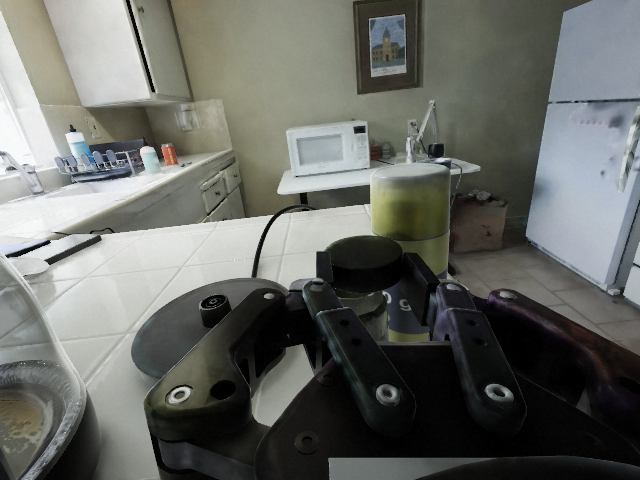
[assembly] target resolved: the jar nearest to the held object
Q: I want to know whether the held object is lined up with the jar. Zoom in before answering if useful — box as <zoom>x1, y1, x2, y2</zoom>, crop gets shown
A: <zoom>310, 210, 470, 370</zoom>
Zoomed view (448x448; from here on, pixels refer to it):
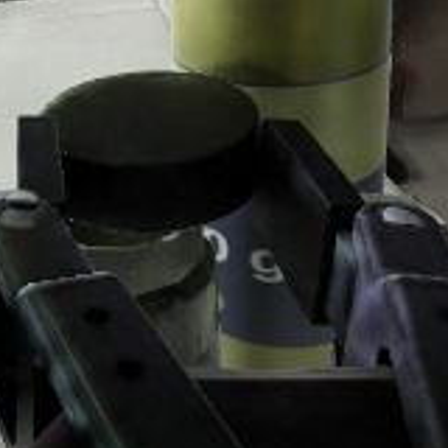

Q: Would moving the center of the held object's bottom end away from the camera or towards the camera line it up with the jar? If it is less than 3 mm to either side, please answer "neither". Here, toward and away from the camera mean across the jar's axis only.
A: away

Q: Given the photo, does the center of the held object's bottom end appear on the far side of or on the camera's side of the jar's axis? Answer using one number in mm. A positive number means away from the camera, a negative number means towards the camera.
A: -12

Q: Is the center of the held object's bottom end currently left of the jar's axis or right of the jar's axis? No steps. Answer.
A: right

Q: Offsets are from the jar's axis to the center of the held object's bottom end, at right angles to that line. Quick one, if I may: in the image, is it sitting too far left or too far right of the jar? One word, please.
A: right

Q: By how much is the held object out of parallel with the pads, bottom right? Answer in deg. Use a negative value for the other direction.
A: 8
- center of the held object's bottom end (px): (149, 175)
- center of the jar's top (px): (117, 203)
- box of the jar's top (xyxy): [33, 163, 202, 250]
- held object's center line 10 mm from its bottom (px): (146, 132)
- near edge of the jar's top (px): (119, 251)
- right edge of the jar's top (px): (204, 198)
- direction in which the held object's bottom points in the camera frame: [0.12, 0.91, 0.40]
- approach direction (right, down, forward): [0.11, 0.92, 0.38]
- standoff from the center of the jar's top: 13 mm
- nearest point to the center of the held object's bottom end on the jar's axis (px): (113, 150)
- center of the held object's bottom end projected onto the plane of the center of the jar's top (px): (152, 230)
